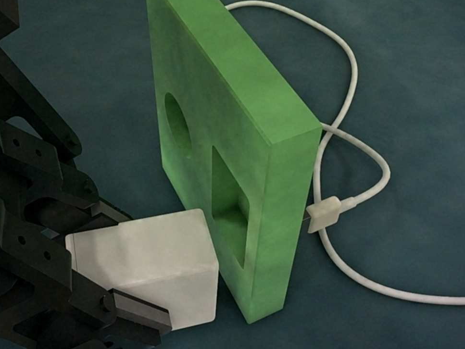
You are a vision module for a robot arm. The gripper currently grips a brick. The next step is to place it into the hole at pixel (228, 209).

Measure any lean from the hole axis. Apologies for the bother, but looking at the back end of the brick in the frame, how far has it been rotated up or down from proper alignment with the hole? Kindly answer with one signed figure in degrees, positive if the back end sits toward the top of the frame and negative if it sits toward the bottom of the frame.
+11°
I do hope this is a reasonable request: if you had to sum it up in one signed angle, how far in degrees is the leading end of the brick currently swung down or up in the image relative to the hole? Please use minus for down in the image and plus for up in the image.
-11°
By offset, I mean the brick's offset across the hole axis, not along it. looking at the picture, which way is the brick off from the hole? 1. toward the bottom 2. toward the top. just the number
1
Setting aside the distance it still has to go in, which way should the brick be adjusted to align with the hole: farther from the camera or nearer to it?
Nearer
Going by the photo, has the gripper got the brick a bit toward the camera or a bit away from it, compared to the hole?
A bit away from the camera, 18.6 mm.
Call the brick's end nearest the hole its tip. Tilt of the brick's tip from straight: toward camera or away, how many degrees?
Toward, 4°
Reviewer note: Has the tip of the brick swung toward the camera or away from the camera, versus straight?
The tip has swung 4° toward the camera.
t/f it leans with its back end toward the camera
false
